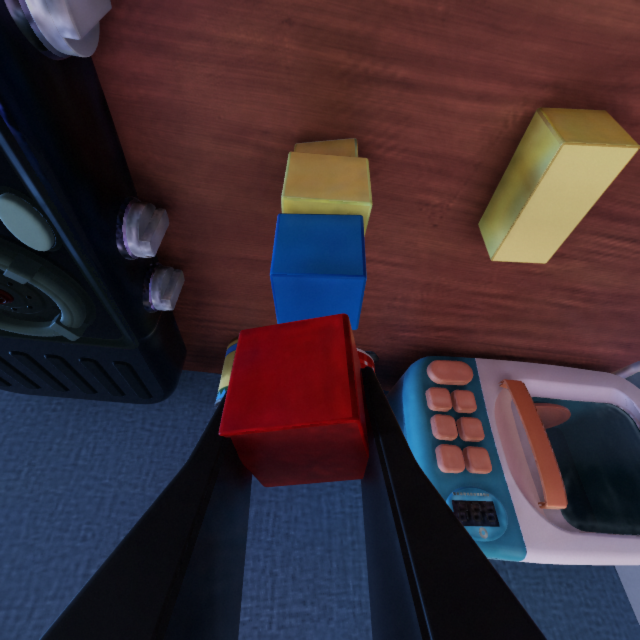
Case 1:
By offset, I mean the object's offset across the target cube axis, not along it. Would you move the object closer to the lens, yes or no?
No
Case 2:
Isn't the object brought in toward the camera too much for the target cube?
Yes
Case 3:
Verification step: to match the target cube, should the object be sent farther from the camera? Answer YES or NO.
YES
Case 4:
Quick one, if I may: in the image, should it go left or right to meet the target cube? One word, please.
right
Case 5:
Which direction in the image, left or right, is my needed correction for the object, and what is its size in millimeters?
Right, 2.7 mm
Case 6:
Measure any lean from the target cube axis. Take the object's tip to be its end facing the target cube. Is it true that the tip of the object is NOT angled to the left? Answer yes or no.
no
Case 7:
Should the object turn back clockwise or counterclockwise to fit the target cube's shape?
clockwise
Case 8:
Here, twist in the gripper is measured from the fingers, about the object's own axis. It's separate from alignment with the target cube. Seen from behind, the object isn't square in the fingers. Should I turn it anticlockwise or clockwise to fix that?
clockwise
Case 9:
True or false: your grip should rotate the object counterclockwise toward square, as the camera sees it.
False
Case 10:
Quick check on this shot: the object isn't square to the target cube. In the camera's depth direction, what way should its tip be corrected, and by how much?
Toward the camera, 10.3°
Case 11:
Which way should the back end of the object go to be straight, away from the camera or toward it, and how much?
Away from the camera, 10.3 degrees.
